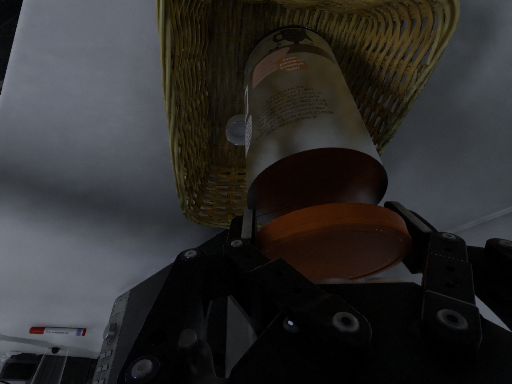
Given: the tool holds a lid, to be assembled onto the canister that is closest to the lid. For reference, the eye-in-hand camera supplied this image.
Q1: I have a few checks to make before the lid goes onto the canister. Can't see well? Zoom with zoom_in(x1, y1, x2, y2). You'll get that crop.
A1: zoom_in(150, 60, 450, 360)
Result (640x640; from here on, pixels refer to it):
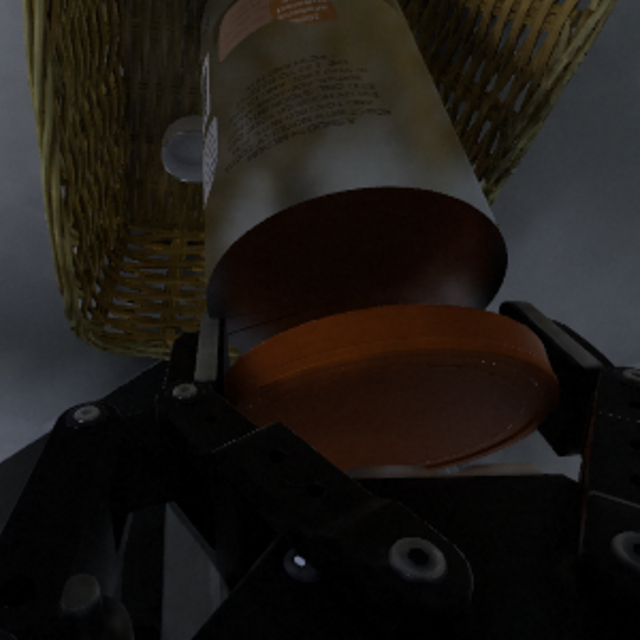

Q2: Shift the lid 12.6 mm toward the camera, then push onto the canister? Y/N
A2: No. Tilt the lid's back end 3 degrees toward the camera, pivoting on its leading end. Then make that move, and slide it straight on.
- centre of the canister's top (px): (352, 296)
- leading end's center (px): (375, 390)
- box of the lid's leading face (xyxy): [217, 303, 545, 447]
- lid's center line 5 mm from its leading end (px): (378, 410)
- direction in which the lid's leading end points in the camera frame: [-0.03, -0.81, 0.59]
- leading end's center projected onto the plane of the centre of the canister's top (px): (360, 323)
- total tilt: 3 degrees
